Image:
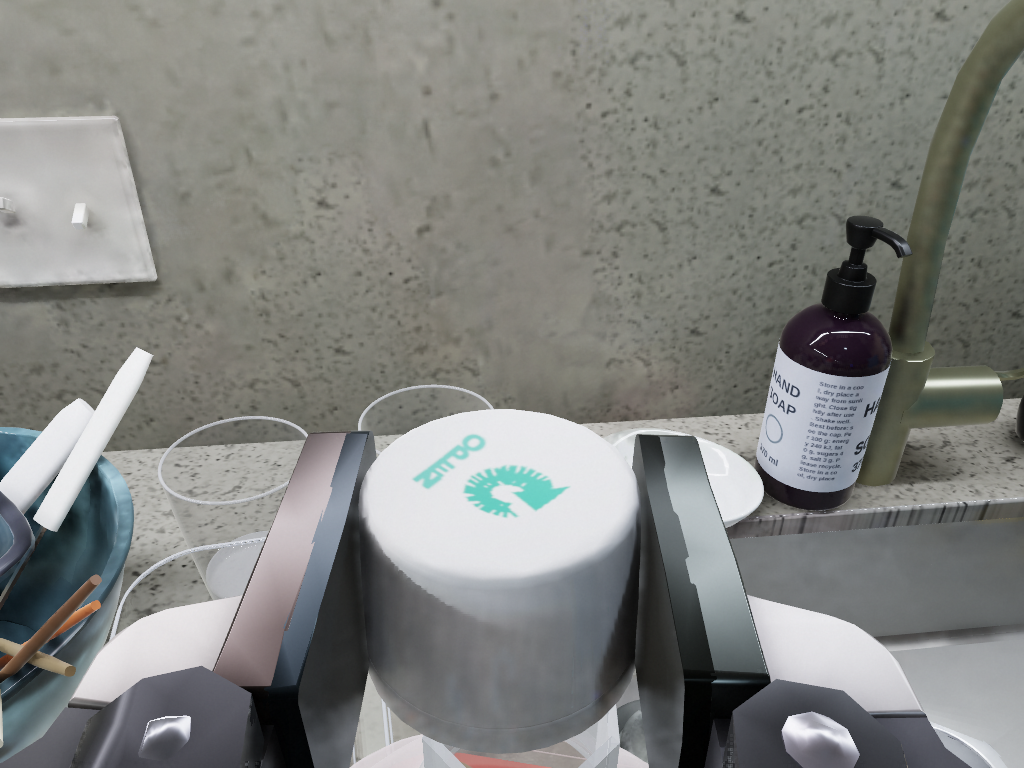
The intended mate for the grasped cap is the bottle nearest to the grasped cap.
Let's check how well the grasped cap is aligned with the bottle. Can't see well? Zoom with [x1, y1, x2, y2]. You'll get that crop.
[230, 338, 660, 768]
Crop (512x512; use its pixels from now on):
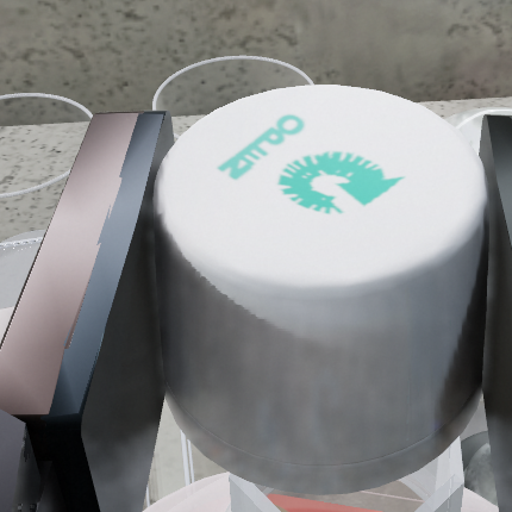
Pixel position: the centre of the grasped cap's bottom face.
(323, 351)
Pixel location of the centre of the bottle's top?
(347, 438)
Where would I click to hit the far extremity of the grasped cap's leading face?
(327, 241)
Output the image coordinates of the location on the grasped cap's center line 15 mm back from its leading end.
(322, 239)
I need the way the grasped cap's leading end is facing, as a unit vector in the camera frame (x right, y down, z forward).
[0.00, 0.86, 0.52]
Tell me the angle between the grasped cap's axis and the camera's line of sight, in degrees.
42
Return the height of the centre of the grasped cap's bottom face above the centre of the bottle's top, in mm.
16.3
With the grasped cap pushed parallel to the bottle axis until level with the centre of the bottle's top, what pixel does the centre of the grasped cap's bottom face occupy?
(323, 454)
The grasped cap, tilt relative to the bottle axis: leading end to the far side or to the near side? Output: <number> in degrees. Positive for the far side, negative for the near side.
0
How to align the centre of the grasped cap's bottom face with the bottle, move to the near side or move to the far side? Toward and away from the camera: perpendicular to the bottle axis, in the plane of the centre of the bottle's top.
Far side
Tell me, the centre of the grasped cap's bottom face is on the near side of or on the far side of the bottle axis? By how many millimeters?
2.1 mm to the near side
